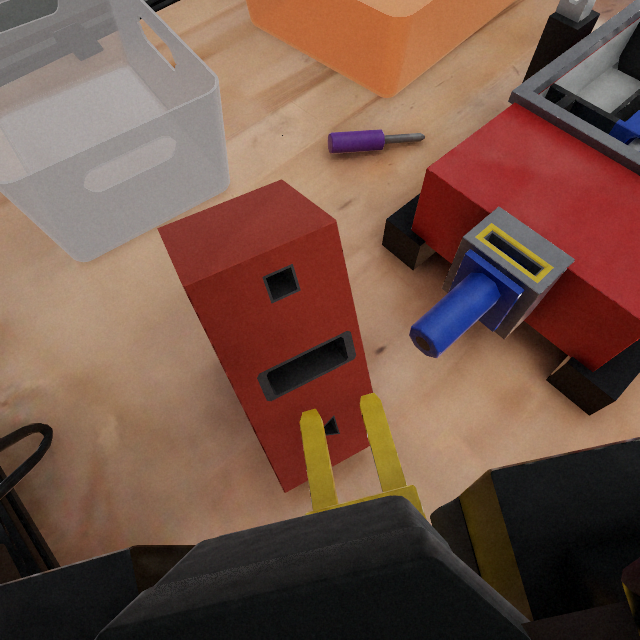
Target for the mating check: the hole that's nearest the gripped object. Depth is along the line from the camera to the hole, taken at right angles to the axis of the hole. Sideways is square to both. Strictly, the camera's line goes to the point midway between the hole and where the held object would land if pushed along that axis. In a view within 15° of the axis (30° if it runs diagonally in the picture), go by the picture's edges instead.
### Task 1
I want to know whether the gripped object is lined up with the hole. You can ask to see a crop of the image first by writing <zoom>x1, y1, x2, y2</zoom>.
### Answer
<zoom>150, 280, 460, 590</zoom>
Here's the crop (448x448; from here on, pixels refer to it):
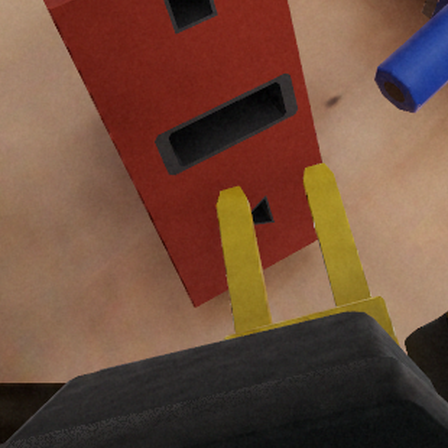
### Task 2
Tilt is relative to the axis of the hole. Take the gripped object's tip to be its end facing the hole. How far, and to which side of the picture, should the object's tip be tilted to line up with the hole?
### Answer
19° to the left
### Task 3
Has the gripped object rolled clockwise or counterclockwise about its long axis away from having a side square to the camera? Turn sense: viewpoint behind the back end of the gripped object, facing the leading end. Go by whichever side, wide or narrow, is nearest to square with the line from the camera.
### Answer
Counterclockwise
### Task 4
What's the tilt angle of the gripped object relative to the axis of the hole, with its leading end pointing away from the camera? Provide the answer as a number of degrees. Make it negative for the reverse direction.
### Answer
-4
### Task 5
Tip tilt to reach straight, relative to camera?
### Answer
4° away from the camera.
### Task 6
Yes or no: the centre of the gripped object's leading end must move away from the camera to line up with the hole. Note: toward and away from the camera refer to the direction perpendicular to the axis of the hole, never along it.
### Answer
Yes
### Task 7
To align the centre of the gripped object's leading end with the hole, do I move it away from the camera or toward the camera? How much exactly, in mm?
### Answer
Away, 6 mm
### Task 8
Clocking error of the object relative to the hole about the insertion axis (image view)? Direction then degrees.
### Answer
CCW 3 deg
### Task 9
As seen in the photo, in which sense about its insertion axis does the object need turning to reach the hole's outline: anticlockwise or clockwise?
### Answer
clockwise
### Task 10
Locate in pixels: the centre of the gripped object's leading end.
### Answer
(272, 178)
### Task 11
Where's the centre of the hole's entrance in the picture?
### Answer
(229, 124)
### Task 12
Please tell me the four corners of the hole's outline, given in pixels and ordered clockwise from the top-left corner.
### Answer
(167, 135), (278, 80), (287, 114), (180, 168)
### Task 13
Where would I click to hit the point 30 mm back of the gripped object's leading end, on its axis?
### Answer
(302, 309)
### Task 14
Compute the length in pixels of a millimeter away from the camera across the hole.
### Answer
2.8
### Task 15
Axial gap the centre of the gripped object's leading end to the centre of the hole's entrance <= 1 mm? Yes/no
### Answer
No
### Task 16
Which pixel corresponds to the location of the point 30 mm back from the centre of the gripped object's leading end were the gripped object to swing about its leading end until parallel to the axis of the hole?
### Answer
(345, 281)
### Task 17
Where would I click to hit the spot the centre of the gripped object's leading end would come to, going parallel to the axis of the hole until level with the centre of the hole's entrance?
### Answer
(223, 108)
